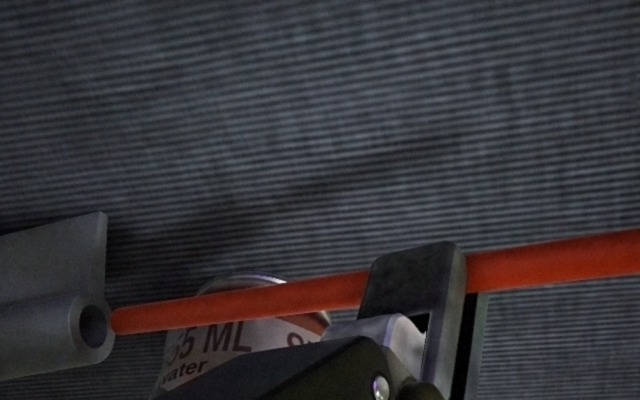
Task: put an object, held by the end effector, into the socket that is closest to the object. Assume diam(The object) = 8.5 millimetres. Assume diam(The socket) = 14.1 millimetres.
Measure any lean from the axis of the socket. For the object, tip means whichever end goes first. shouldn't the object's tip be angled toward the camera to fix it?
yes

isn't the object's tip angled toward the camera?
no

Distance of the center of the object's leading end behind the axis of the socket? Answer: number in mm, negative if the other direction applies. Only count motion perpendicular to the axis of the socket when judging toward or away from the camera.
2

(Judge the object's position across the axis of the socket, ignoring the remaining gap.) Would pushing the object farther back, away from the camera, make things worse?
Yes

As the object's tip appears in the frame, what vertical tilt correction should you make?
Tip tilted down

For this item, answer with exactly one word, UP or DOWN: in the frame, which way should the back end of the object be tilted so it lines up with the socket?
UP
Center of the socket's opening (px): (93, 326)
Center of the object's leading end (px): (120, 321)
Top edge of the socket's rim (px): (90, 304)
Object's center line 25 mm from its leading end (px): (173, 314)
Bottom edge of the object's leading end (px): (122, 334)
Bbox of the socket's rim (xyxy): [79, 304, 107, 348]
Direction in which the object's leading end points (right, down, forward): [-0.80, 0.19, 0.57]
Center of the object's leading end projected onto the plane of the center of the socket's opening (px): (97, 325)
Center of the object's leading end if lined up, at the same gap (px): (116, 321)
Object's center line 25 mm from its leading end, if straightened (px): (189, 307)
